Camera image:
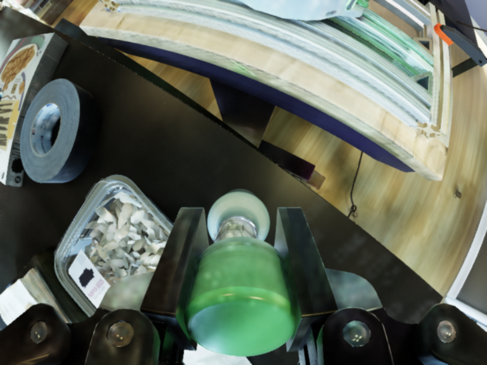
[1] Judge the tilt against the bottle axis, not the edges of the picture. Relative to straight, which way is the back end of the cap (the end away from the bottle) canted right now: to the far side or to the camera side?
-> Far side
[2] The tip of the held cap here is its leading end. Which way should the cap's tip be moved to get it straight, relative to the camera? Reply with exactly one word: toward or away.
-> away
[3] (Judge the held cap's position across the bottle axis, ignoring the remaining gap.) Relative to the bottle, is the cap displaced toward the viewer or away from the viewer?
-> Toward the viewer
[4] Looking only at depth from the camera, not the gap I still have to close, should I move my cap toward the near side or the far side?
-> Toward the far side.
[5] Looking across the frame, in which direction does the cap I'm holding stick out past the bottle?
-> To the right.
